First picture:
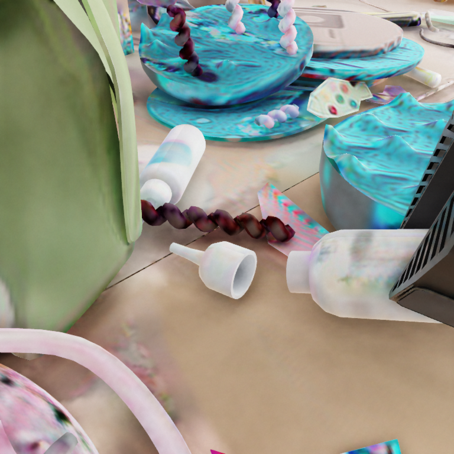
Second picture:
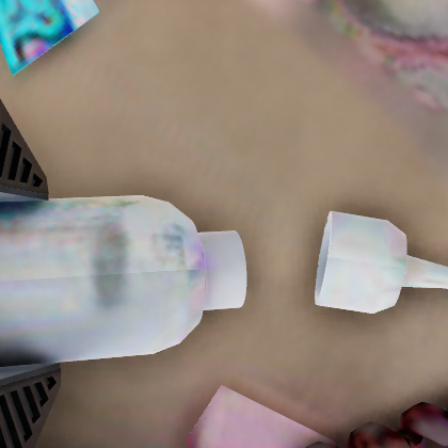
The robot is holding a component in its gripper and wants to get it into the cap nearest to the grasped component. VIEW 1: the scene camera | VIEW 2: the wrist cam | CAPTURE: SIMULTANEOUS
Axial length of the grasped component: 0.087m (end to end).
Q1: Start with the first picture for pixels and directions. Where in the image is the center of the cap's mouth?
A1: (244, 275)
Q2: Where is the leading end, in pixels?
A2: (292, 271)
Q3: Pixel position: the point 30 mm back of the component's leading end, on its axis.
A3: (376, 273)
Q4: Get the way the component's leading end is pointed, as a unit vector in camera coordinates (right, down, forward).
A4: [-0.92, 0.01, 0.40]
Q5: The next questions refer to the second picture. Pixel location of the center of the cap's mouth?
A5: (323, 258)
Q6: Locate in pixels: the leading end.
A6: (236, 269)
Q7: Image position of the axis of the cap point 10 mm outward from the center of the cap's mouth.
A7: (275, 250)
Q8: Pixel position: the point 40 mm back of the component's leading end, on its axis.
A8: (29, 282)
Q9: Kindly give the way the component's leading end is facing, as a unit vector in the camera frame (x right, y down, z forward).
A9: [0.93, -0.08, 0.36]
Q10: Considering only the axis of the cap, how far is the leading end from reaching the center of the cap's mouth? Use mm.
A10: 18 mm
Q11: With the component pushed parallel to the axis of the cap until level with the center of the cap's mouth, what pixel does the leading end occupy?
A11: (322, 282)
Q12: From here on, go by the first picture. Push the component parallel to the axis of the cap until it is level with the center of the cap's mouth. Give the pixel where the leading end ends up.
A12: (251, 256)
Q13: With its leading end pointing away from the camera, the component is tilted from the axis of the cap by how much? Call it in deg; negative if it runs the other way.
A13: -1
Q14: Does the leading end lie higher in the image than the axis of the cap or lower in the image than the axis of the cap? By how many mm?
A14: Higher, 8 mm
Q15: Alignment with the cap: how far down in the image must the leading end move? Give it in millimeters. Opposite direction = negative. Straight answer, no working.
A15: +8
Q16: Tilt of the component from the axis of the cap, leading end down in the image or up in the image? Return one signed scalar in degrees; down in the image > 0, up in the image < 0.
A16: +18
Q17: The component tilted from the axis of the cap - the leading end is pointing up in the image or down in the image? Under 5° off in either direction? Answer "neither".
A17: Down
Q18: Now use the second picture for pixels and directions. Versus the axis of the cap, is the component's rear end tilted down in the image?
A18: Yes
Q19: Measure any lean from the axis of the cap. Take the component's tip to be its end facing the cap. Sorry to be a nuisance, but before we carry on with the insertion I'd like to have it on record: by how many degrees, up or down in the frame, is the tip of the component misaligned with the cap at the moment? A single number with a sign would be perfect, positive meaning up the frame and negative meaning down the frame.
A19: +12°
